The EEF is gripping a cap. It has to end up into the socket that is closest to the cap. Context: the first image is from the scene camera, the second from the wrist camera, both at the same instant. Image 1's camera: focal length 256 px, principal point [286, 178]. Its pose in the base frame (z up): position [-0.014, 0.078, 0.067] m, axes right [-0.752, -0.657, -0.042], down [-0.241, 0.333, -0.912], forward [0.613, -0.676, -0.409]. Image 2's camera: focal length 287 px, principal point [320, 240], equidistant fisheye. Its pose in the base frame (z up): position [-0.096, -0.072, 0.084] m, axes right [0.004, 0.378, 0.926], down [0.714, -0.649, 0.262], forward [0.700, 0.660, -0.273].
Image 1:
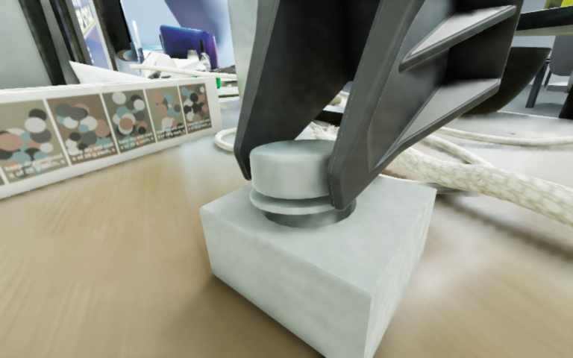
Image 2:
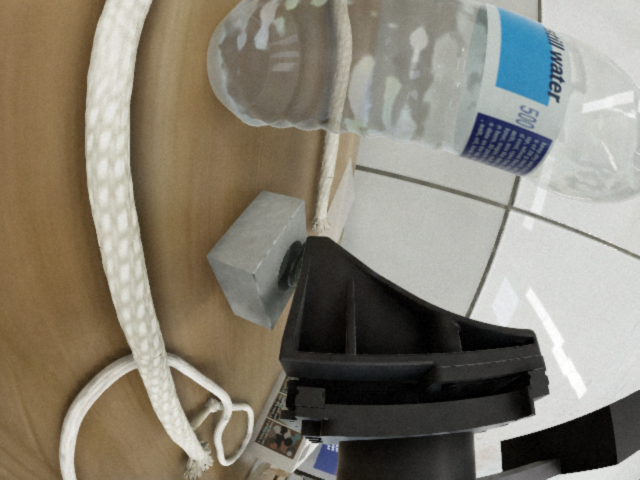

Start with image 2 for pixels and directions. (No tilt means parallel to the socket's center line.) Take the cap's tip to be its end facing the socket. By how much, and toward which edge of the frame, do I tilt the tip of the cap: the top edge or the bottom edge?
7° toward the bottom edge
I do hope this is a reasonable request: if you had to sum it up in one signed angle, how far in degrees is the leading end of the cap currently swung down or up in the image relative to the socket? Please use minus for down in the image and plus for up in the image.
+7°
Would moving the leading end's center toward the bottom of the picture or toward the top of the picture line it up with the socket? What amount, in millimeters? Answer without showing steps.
4.5 mm down
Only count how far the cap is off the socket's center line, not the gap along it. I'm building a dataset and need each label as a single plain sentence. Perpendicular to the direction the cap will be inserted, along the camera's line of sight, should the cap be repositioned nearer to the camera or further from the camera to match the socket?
It should be repositioned nearer to the camera.
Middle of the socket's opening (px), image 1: [307, 199]
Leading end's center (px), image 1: [301, 193]
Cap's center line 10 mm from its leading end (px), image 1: [300, 160]
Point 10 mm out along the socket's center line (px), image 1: [307, 170]
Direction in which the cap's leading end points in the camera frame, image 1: [0.05, 0.96, 0.29]
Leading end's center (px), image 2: [301, 261]
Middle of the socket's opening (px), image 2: [290, 266]
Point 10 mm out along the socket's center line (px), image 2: [306, 271]
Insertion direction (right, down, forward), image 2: [-0.93, -0.26, 0.27]
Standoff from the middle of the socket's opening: 4.6 mm
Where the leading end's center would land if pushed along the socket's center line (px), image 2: [294, 259]
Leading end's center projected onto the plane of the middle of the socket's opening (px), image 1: [301, 206]
